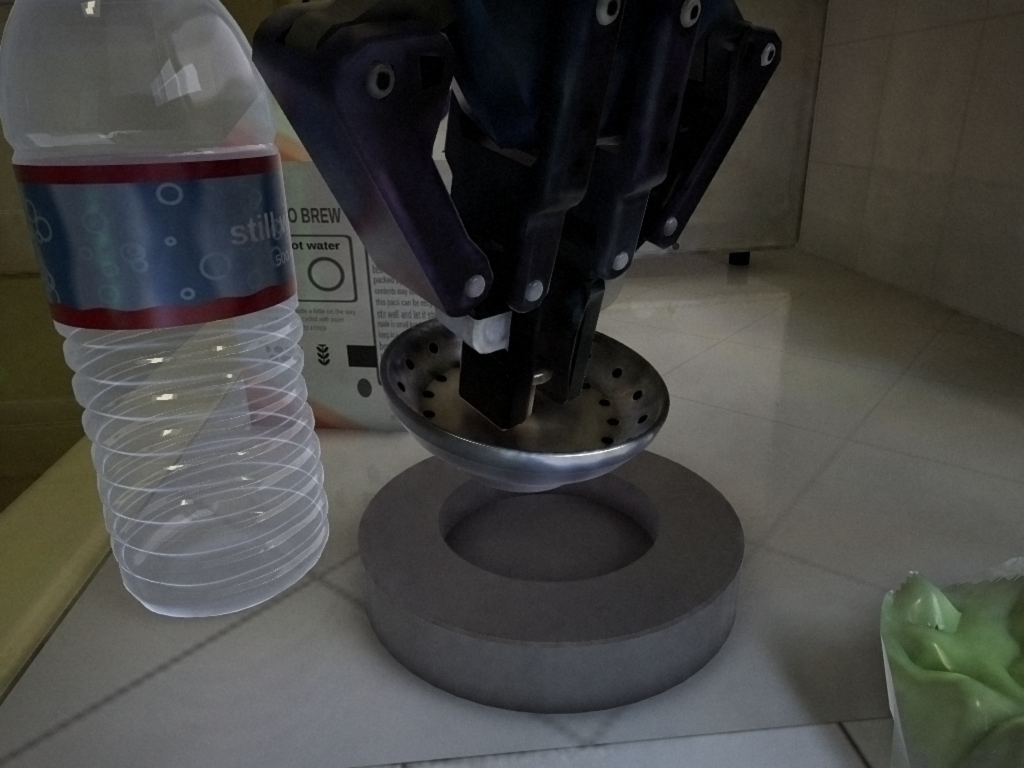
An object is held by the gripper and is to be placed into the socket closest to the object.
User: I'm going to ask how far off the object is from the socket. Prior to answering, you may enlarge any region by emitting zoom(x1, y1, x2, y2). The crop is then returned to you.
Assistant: zoom(290, 198, 860, 768)
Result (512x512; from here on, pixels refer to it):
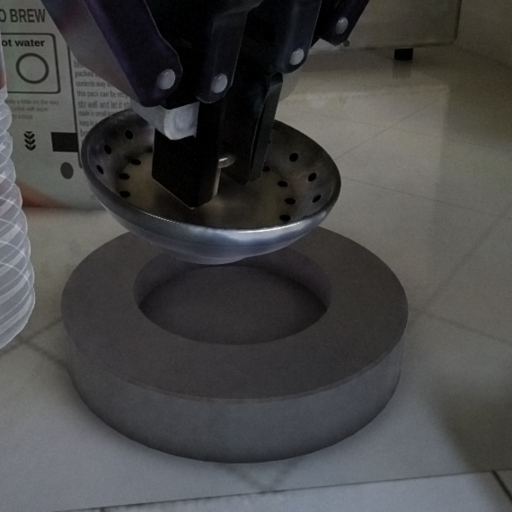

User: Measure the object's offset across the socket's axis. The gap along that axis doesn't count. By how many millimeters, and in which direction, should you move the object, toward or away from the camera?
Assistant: 18 mm away from the camera

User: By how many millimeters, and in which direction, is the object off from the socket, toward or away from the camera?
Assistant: 18 mm toward the camera

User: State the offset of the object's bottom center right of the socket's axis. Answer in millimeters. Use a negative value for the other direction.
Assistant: -10

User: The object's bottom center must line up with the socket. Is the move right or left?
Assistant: Right

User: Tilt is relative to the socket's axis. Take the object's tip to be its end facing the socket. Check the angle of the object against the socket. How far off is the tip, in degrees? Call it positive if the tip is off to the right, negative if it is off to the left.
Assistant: -8°

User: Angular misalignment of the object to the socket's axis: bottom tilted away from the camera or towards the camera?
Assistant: Away

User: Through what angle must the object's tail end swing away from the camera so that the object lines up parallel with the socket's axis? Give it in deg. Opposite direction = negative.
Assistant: 8
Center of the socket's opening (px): (232, 283)
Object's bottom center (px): (201, 226)
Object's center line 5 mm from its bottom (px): (203, 213)
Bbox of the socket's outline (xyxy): [133, 237, 332, 344]

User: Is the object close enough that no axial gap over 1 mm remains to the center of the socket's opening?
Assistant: No
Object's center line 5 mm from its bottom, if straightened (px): (201, 212)
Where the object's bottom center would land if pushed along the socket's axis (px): (202, 311)
